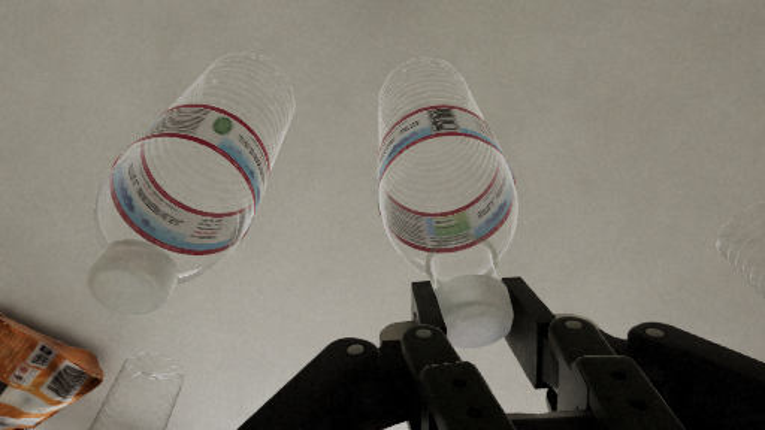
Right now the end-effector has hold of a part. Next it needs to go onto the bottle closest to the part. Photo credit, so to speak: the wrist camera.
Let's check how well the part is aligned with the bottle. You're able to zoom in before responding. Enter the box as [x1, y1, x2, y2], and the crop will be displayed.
[400, 230, 550, 380]
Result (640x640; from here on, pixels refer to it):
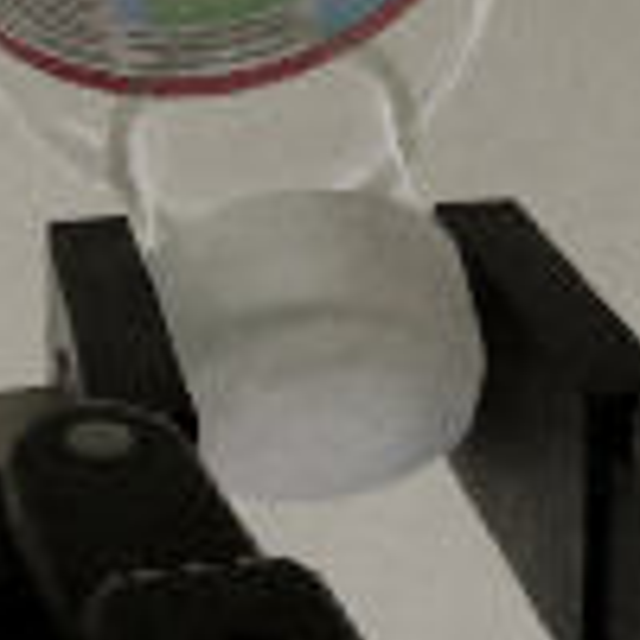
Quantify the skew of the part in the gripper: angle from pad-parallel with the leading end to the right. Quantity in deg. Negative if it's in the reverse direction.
0
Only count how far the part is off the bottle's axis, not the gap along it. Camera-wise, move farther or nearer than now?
Nearer
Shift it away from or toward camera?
Toward
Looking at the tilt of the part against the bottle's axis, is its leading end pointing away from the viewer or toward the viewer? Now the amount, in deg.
7° toward
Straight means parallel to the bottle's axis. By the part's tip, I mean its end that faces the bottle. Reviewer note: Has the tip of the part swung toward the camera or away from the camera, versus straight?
The tip has swung 7° toward the camera.
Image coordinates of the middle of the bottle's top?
(280, 220)
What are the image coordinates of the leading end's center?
(288, 298)
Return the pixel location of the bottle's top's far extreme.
(302, 311)
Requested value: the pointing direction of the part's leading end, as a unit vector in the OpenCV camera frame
[-0.04, -0.65, 0.76]
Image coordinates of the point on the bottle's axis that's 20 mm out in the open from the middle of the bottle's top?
(324, 398)
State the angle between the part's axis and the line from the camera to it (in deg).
53
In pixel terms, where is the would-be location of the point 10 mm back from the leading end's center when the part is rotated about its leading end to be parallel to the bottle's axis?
(310, 389)
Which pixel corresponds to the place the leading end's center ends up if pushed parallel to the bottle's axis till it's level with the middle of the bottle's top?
(274, 240)
